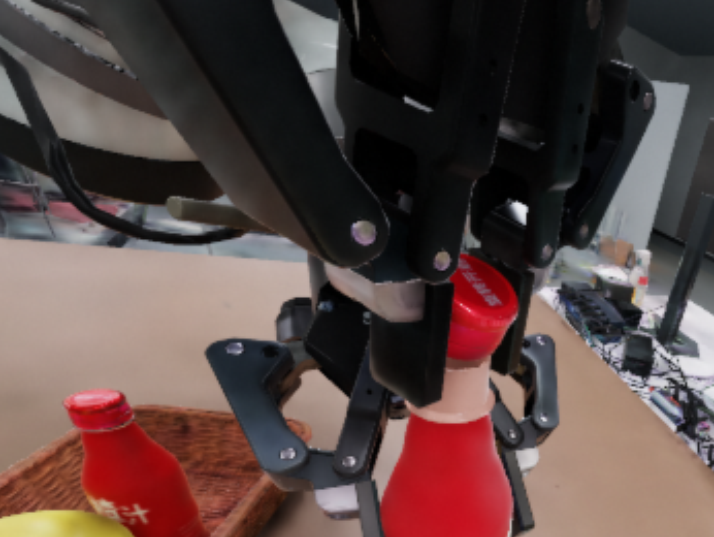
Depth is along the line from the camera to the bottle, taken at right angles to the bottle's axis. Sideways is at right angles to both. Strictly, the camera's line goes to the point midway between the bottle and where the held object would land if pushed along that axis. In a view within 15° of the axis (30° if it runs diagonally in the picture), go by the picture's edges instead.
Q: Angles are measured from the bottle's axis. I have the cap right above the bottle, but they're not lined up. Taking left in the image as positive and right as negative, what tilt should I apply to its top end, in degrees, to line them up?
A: 18°
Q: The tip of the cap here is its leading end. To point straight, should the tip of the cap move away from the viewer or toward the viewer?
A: toward
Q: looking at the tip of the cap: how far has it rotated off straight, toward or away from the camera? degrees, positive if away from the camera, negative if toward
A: +20°
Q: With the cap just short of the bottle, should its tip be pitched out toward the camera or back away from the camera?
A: Out toward the camera
